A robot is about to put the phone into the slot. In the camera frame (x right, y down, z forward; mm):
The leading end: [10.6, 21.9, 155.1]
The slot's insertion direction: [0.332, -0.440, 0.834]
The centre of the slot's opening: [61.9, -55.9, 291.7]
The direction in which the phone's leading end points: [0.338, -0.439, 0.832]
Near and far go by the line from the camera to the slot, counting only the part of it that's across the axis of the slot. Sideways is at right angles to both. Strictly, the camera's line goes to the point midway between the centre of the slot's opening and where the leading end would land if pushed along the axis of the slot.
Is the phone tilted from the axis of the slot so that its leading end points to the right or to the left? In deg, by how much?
right, 0.4 degrees

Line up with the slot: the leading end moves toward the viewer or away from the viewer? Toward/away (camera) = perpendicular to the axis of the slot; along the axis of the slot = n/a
toward

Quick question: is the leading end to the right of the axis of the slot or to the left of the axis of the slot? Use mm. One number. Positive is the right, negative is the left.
5
